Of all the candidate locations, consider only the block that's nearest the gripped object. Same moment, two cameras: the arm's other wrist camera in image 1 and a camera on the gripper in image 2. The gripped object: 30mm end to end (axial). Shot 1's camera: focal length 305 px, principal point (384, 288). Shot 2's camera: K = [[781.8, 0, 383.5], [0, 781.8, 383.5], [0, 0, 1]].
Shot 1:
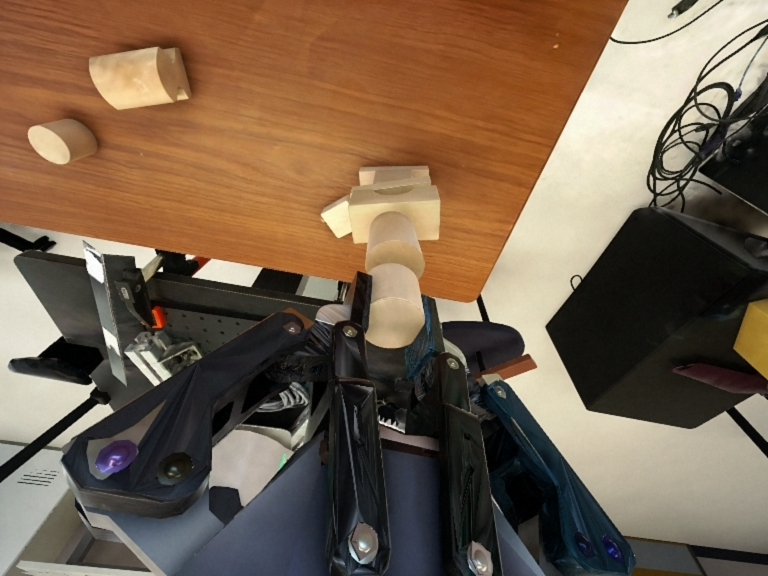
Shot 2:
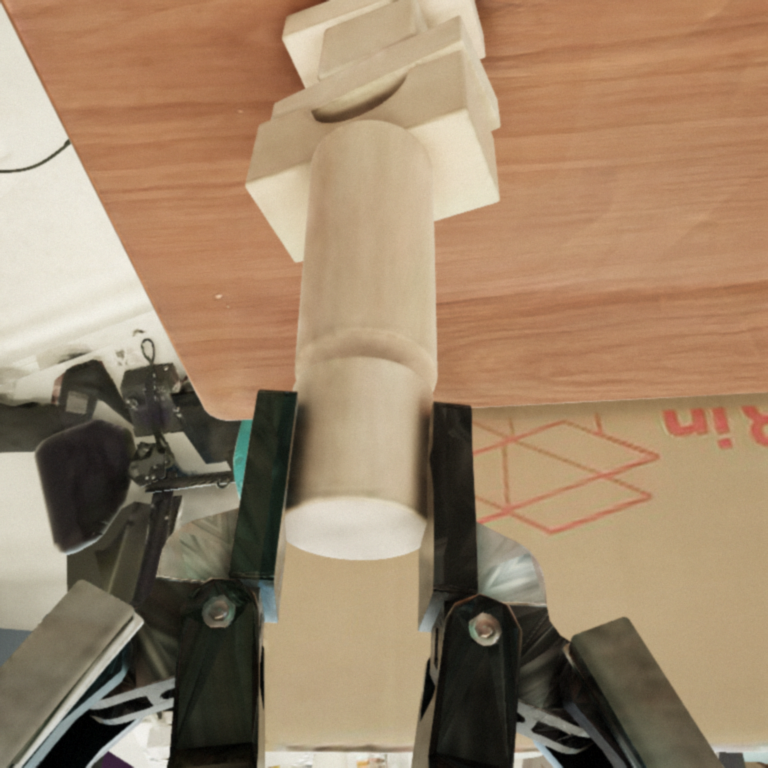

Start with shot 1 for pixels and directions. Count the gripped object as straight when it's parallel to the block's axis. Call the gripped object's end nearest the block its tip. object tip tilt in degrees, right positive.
-2.2
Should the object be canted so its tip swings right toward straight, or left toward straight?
Right
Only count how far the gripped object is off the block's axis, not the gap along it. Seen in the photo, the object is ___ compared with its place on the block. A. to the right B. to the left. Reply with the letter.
B
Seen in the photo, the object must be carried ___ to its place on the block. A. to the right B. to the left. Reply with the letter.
A
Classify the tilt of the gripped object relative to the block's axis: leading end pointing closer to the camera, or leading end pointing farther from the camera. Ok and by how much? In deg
Farther, 4.9°
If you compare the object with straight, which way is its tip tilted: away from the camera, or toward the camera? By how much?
Away from the camera, 4.9 degrees
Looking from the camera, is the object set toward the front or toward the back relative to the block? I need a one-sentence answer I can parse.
It is set toward the back.
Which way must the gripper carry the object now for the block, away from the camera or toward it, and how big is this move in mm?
Toward the camera, 5.8 mm.
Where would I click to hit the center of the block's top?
(394, 267)
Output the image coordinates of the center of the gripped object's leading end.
(390, 287)
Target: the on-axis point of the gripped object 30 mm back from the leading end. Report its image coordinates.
(391, 325)
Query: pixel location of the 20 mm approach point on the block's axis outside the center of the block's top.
(394, 290)
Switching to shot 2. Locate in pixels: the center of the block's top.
(365, 378)
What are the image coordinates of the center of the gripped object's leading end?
(363, 395)
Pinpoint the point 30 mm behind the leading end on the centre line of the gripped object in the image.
(354, 532)
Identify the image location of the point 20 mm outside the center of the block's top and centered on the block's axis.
(361, 454)
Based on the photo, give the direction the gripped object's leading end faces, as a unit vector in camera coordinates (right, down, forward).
[0.04, -0.83, 0.56]
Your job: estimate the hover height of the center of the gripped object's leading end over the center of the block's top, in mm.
9.7 mm
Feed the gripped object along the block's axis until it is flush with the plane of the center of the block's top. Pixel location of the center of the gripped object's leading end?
(365, 360)
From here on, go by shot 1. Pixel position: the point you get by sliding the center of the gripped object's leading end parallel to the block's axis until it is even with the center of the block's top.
(390, 275)
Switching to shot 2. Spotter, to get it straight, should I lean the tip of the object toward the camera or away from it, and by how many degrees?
Away from the camera, 5.3°
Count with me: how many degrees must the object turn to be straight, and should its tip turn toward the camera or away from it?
5.3 degrees, away from the camera.
